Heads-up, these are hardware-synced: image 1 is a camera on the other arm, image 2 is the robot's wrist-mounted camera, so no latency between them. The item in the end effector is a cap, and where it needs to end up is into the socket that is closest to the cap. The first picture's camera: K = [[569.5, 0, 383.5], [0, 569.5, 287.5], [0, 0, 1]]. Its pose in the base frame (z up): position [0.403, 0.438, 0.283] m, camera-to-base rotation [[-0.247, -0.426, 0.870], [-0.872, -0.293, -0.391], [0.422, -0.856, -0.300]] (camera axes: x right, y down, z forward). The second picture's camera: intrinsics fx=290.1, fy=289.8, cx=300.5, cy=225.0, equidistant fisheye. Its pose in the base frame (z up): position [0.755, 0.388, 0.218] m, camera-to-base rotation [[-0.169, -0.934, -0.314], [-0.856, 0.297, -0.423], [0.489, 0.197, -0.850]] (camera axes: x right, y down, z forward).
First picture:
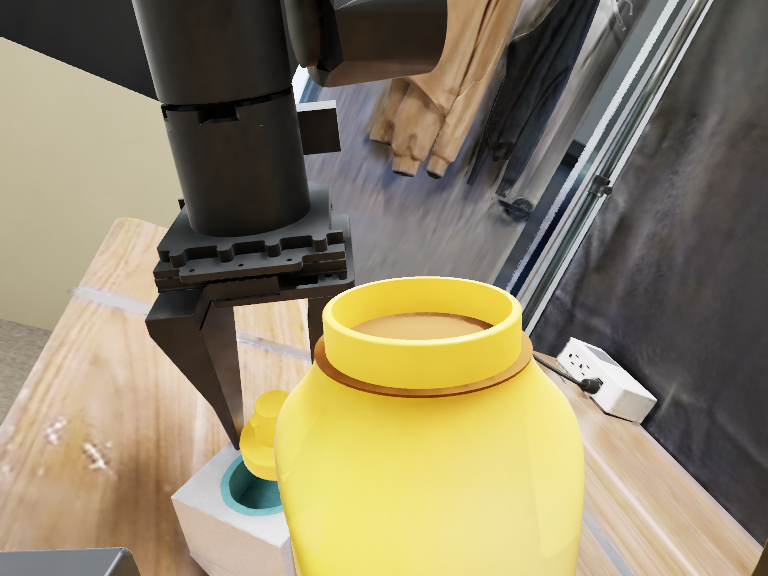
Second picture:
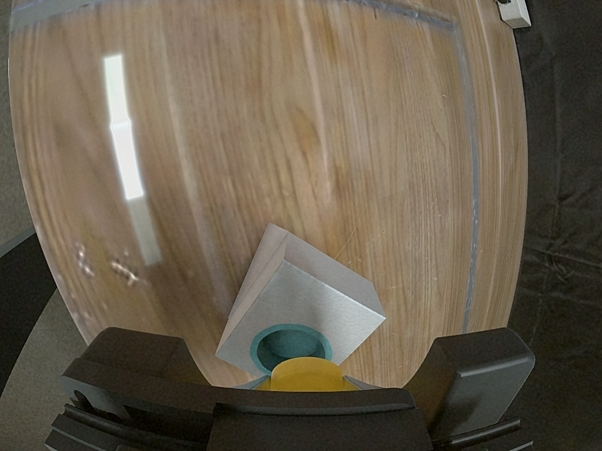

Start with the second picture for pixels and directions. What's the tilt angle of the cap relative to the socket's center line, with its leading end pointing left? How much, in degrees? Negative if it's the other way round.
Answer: 0
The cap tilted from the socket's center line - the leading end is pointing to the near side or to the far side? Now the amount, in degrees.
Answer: 7° to the near side
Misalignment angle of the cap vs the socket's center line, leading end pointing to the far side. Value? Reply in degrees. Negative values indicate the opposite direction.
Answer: -7
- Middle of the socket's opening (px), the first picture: [270, 475]
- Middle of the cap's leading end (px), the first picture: [284, 446]
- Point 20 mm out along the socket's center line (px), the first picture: [263, 446]
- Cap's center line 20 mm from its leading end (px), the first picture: [277, 418]
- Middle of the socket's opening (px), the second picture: [290, 355]
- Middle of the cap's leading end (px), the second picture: [307, 377]
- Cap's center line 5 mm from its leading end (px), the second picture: [307, 385]
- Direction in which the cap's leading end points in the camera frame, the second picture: [0.01, -0.43, 0.90]
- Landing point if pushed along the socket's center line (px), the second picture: [307, 355]
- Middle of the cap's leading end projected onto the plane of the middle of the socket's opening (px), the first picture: [290, 474]
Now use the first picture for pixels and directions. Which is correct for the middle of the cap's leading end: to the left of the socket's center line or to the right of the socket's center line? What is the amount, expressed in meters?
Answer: 0.0096 m right
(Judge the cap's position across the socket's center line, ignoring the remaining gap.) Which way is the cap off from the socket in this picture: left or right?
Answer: right
